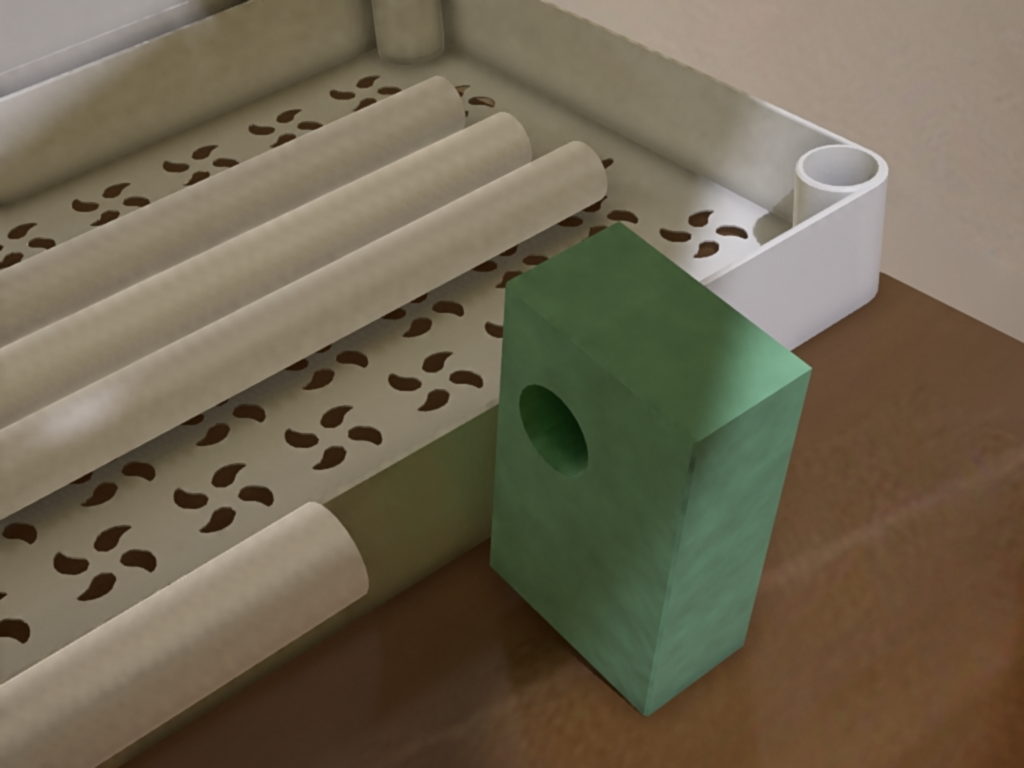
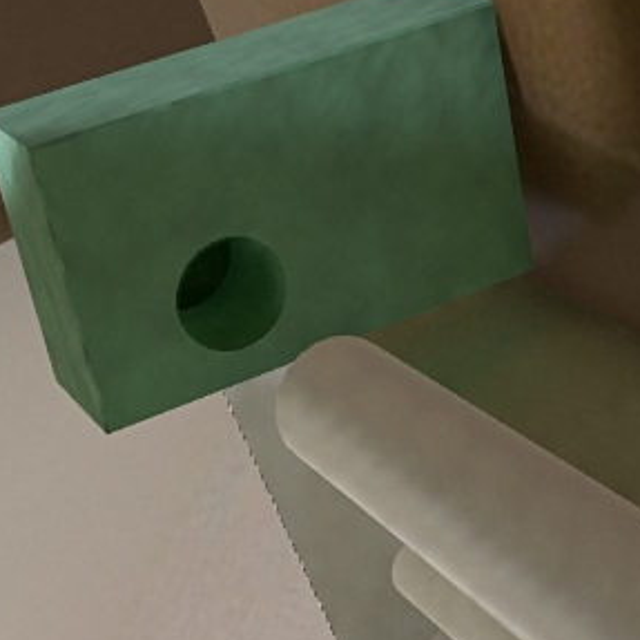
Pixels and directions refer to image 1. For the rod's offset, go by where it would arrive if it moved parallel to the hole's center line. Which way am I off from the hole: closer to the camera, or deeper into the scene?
Closer to the camera.
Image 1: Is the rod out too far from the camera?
No
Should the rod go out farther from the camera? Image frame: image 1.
Yes
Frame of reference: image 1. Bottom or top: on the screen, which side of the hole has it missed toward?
top
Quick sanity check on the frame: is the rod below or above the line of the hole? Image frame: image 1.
Above
